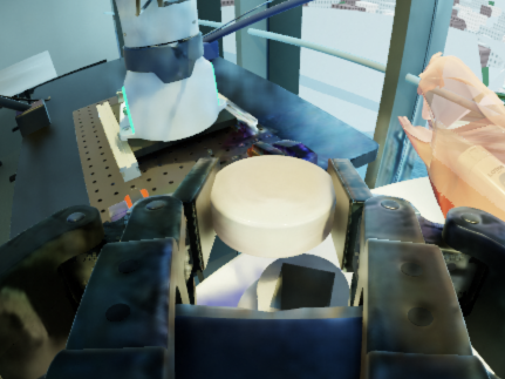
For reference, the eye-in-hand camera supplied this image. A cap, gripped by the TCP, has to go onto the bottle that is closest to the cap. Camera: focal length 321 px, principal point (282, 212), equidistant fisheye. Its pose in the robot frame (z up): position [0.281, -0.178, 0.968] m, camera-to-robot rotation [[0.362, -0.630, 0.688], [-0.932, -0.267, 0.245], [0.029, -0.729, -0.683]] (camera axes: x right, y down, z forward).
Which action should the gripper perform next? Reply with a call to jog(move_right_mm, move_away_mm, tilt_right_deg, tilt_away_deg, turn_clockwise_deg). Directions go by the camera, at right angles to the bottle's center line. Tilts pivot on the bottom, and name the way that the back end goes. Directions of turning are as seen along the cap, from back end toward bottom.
jog(12.7, -9.6, 1, -5, 0)
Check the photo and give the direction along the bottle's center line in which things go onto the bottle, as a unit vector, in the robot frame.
[0.00, 0.00, -1.00]
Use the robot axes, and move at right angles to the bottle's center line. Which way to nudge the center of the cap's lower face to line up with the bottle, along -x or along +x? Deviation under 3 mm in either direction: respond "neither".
-x
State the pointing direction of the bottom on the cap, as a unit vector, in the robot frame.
[-0.09, -0.04, -1.00]
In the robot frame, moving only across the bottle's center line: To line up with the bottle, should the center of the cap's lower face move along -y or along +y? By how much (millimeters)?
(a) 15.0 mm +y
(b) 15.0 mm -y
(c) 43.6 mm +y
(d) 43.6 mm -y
b
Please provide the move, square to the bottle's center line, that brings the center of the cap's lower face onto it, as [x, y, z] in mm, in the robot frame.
[-5.4, -15.0, 0.0]
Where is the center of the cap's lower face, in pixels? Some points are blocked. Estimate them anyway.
(272, 215)
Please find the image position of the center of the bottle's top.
(304, 289)
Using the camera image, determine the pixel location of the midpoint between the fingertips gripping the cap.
(273, 183)
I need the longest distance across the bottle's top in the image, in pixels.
93 px
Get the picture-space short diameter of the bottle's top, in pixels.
76 px
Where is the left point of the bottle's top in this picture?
(257, 285)
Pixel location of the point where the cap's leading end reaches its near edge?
(266, 259)
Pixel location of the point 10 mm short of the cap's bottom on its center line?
(273, 190)
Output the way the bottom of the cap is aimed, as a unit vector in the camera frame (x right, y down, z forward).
[-0.03, 0.79, 0.61]
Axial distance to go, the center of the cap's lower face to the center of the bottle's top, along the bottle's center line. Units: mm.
27.5 mm
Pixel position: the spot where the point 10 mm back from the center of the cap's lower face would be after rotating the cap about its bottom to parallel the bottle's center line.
(273, 191)
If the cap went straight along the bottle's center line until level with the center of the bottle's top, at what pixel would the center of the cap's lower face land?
(272, 266)
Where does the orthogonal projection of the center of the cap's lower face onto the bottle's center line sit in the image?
(311, 239)
